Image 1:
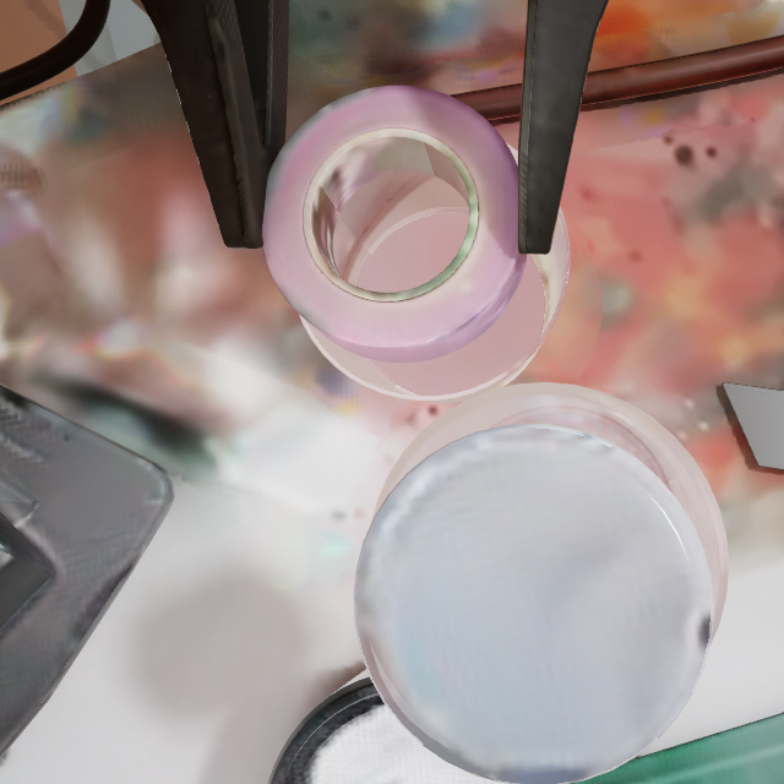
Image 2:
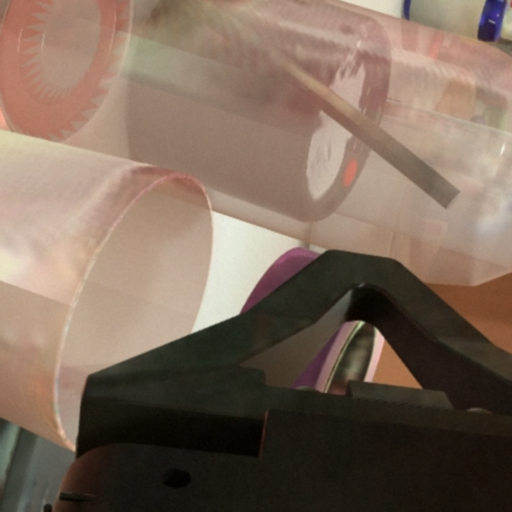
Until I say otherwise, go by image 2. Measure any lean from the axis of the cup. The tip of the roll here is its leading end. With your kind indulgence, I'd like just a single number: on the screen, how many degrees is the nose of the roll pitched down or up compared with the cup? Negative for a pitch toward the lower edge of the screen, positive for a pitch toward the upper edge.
+2°
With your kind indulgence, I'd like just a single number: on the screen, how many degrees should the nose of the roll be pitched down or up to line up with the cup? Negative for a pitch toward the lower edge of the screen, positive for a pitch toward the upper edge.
-2°
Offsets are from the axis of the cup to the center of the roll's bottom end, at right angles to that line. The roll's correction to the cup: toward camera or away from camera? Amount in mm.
Toward camera, 2.3 mm.
